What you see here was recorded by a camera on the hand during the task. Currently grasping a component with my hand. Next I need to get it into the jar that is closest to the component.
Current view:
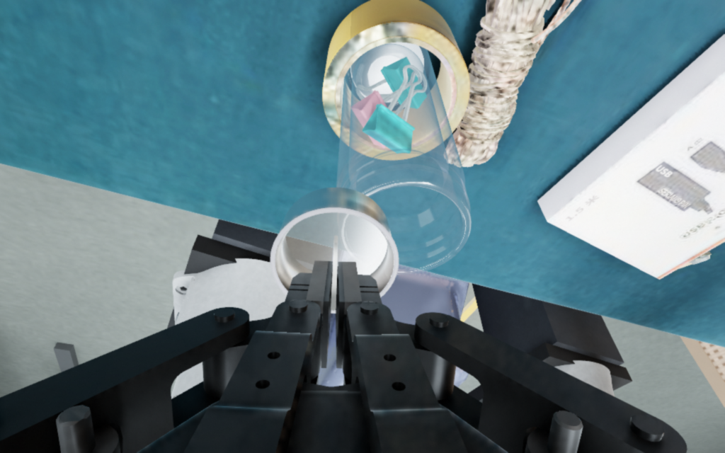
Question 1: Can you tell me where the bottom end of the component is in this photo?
(336, 236)

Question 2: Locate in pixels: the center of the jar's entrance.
(404, 233)

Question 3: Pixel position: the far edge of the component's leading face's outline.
(339, 279)

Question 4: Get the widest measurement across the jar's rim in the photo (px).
118 px

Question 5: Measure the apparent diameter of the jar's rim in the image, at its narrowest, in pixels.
83 px

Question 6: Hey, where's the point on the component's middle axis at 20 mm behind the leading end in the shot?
(335, 262)

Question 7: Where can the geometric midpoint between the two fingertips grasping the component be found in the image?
(334, 293)

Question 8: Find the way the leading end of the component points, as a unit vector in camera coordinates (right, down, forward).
[-0.04, -0.50, 0.86]

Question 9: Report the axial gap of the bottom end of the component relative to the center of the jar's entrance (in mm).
8 mm

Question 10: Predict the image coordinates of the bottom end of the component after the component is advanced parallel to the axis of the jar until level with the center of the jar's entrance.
(336, 223)

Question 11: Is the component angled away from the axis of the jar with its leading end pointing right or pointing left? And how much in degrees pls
left, 2.4 degrees

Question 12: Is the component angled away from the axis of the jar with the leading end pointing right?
no

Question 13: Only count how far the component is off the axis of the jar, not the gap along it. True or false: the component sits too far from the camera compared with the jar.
False

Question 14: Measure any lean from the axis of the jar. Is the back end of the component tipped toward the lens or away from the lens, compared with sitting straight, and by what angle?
Toward the lens, 13.2°

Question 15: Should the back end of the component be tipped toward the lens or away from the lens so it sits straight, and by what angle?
Away from the lens, 13.2°
